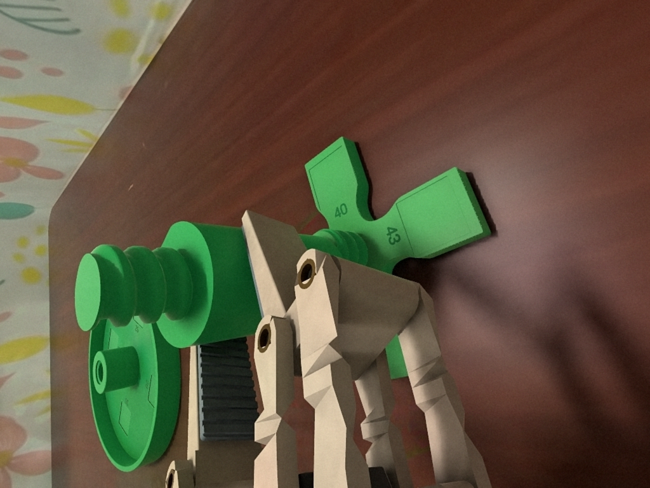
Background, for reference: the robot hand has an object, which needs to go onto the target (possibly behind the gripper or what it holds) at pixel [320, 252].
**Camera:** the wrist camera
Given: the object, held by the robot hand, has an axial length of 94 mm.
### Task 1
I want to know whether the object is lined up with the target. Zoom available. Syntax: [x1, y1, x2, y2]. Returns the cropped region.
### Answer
[130, 130, 370, 370]
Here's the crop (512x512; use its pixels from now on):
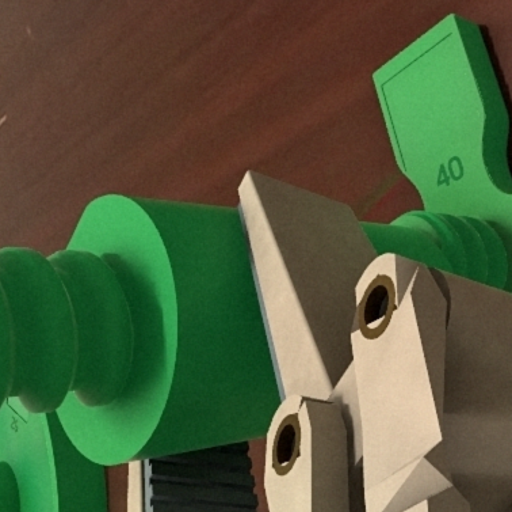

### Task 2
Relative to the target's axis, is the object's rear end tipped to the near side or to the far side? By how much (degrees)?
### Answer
Near side, 1°

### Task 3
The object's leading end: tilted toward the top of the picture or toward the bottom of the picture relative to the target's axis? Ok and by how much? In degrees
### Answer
0°

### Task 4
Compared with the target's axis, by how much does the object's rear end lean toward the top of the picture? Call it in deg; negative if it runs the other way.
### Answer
0

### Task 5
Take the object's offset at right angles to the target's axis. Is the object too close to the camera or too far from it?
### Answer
Too far

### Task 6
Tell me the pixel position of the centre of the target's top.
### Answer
(406, 262)

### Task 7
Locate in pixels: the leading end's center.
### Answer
(389, 317)

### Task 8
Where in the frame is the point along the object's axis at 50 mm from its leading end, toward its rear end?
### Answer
(197, 324)

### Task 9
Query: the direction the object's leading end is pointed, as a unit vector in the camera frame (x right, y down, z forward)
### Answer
[0.64, 0.05, 0.76]

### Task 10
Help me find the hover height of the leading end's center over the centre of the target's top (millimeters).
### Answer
3 mm
